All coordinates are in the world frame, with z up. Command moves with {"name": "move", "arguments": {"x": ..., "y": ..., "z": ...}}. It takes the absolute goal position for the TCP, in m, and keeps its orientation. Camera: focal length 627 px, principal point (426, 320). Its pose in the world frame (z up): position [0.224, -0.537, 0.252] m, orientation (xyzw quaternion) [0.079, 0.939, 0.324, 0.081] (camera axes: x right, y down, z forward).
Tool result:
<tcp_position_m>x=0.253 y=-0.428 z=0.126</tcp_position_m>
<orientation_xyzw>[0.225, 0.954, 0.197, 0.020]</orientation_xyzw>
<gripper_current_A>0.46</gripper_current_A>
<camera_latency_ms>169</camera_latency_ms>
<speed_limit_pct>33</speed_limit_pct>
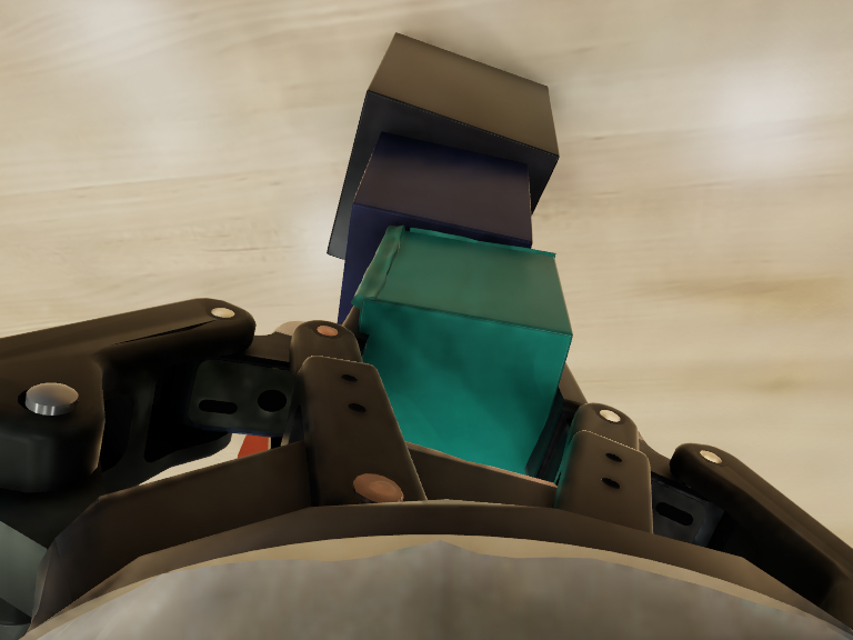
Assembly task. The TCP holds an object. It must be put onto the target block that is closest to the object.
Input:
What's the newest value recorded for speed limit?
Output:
33%
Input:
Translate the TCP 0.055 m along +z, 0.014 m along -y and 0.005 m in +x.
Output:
{"name": "move", "arguments": {"x": 0.258, "y": -0.442, "z": 0.181}}
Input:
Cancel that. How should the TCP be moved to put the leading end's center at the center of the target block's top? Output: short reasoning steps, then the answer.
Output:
Now at x=0.253 y=-0.428 z=0.126
Move by x=0.009 y=-0.003 z=-0.005
x: 0.253 + 0.009 = 0.262
y: -0.428 - 0.003 = -0.431
z: 0.126 - 0.005 = 0.121
=> {"name": "move", "arguments": {"x": 0.262, "y": -0.431, "z": 0.121}}
